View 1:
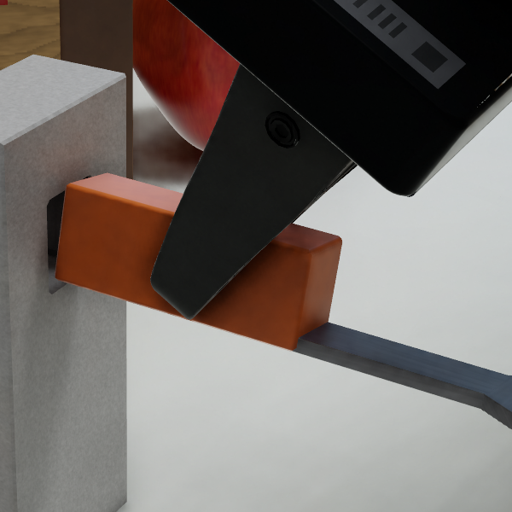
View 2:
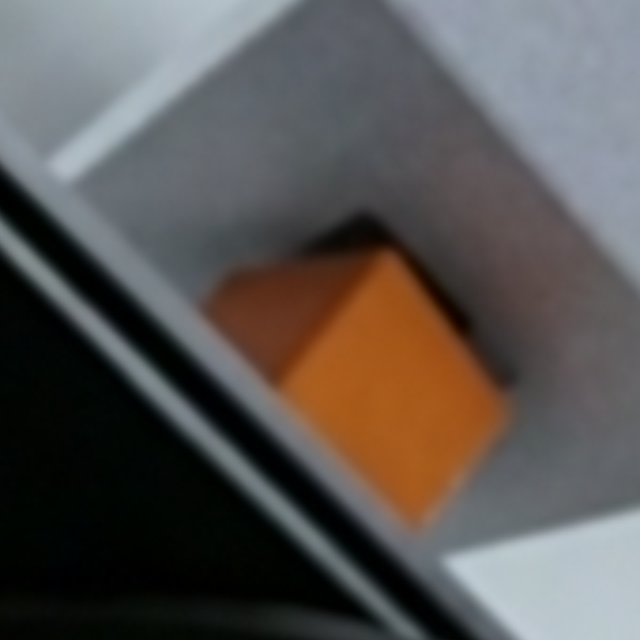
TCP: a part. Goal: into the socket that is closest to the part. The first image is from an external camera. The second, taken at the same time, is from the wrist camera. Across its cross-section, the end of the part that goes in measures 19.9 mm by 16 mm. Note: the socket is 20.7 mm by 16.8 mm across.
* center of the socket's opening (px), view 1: x=70, y=234
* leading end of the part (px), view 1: x=78, y=224
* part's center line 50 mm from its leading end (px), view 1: x=305, y=290
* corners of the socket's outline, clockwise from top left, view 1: x=46, y=201, x=92, y=172, x=93, y=265, x=48, y=296
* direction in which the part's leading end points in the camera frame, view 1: [-0.87, -0.27, 0.41]
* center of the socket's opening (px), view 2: x=375, y=329
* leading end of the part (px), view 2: x=372, y=335
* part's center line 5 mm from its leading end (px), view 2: x=331, y=384
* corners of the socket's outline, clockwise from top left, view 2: x=236, y=281, x=369, y=206, x=527, y=380, x=380, y=434
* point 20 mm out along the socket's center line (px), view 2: x=216, y=521
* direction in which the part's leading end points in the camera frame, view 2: [0.60, -0.75, 0.28]
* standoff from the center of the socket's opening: 2 mm
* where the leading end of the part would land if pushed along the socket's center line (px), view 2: x=389, y=314
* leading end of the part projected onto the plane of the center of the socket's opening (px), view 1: x=69, y=222
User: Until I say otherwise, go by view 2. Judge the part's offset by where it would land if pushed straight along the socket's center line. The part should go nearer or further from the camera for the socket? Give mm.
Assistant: Further, 3 mm.
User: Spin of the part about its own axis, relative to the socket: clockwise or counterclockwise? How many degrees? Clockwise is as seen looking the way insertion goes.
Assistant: clockwise, 11.9°
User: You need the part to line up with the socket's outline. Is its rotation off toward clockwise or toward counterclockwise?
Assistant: It's off toward clockwise.
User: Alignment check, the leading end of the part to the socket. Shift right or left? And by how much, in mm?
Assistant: 0 mm
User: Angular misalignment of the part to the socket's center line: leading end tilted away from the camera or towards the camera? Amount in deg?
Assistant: towards, 1.9°
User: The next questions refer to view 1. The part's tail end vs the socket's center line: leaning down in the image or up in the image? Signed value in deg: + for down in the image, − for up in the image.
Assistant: 1.5
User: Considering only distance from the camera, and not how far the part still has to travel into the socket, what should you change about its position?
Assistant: Move it farther from the camera
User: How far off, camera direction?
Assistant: 2 mm too close to the camera.
